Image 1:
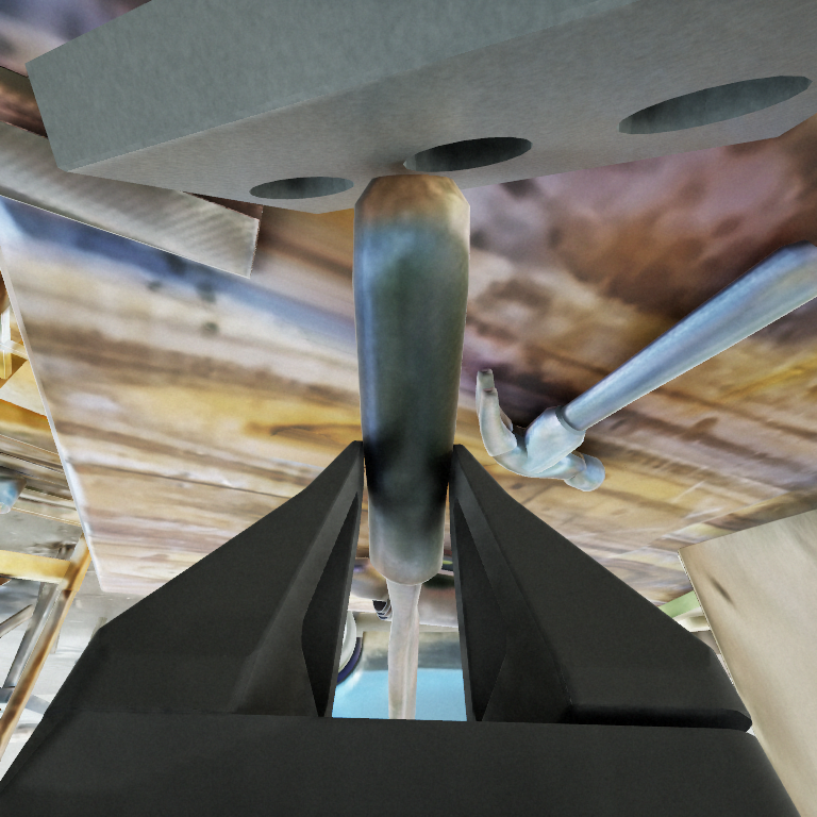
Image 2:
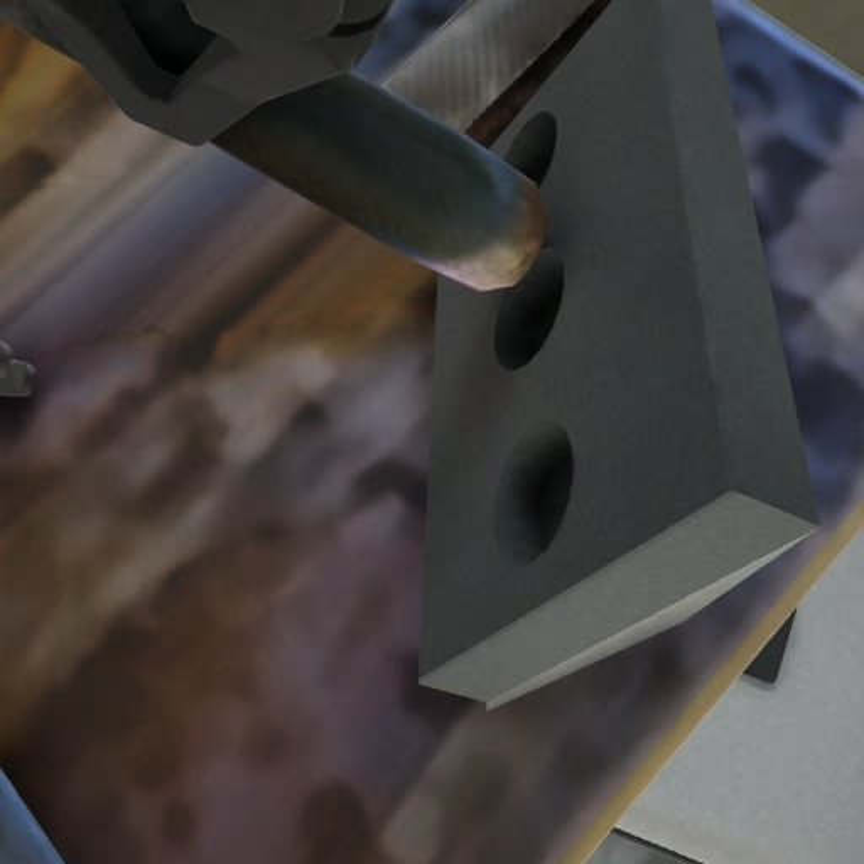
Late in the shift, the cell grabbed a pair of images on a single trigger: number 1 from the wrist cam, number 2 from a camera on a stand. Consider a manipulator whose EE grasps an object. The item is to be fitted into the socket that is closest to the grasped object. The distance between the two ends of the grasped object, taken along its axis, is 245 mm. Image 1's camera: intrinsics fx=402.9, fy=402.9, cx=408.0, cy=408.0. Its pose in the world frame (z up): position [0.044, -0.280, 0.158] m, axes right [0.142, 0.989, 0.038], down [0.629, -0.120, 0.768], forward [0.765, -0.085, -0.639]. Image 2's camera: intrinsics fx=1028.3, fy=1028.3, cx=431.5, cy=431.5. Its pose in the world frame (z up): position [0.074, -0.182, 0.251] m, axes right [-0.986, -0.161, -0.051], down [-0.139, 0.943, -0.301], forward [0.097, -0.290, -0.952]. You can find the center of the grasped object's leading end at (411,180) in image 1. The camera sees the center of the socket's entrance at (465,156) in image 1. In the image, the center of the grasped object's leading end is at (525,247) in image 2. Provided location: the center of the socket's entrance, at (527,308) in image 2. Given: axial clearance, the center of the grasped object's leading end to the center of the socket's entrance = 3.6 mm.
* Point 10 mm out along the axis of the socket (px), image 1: (467,206)
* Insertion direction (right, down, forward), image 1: [-0.09, -0.94, -0.32]
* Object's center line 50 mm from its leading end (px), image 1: (408,391)
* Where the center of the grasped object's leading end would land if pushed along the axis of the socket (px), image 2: (539,254)
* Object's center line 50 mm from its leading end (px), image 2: (307,121)
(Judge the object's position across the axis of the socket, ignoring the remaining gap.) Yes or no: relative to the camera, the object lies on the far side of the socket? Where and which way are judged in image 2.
Yes
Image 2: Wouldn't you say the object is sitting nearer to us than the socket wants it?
No
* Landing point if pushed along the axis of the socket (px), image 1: (410,162)
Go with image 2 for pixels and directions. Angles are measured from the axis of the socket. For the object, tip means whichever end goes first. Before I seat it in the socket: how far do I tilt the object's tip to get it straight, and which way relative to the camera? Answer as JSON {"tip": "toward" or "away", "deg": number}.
{"tip": "away", "deg": 5.4}
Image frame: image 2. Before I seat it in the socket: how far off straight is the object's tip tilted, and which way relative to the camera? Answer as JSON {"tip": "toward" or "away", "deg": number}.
{"tip": "toward", "deg": 5.4}
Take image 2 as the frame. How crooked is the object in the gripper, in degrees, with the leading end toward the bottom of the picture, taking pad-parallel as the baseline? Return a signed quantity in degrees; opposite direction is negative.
-1.2
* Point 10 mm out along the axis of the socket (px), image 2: (486,289)
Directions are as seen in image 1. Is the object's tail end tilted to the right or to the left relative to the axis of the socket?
Left
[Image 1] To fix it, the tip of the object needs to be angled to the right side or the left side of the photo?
It needs to be angled to the left side.
